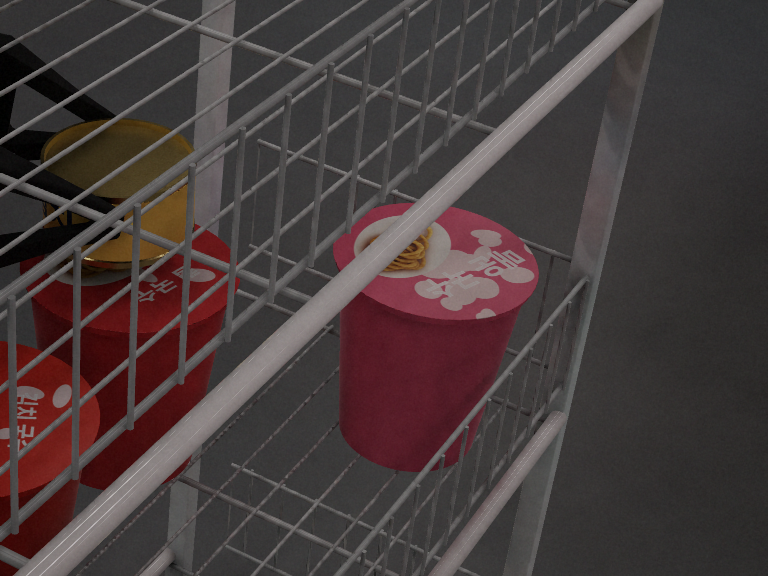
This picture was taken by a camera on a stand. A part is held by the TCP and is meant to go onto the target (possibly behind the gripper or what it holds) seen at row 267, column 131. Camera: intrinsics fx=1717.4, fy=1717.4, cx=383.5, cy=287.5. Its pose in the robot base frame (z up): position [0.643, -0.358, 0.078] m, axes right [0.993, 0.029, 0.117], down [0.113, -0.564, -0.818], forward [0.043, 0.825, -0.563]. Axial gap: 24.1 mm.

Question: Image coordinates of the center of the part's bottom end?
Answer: (119, 225)
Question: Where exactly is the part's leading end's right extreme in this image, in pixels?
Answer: (194, 227)
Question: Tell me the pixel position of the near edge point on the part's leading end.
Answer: (117, 268)
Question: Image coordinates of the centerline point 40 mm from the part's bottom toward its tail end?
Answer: (119, 156)
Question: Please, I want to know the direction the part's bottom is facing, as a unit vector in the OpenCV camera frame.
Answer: [-0.09, 0.81, 0.57]
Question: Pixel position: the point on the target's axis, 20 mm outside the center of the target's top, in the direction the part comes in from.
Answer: (132, 233)
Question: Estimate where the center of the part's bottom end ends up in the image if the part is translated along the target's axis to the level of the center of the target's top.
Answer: (117, 265)
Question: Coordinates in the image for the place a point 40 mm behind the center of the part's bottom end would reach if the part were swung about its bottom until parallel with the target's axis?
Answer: (121, 156)
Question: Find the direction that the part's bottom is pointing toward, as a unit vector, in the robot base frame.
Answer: [0.03, 0.01, -1.00]
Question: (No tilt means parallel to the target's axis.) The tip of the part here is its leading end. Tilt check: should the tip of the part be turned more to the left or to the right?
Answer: left
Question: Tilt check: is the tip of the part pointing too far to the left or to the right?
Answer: right
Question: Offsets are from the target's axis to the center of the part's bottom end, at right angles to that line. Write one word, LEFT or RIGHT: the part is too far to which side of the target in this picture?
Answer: LEFT
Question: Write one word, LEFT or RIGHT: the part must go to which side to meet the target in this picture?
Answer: RIGHT
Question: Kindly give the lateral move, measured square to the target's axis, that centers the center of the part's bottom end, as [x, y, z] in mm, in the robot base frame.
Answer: [6.8, 0.4, 0.0]
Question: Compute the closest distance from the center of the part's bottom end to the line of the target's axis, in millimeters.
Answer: 6.9 mm
